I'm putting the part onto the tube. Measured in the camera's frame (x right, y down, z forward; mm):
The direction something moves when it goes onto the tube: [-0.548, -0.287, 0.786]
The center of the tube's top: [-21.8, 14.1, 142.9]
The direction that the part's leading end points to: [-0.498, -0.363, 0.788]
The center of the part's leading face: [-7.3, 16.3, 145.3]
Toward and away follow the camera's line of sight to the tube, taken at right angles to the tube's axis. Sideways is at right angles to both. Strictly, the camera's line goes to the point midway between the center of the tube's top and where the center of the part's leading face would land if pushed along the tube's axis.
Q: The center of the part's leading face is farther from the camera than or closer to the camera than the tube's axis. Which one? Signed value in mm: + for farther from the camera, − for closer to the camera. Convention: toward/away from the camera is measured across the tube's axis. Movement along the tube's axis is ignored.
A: 10.9
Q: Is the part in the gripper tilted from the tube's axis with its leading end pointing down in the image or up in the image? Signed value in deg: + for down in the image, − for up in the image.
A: -5
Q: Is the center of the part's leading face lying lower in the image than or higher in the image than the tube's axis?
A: Higher
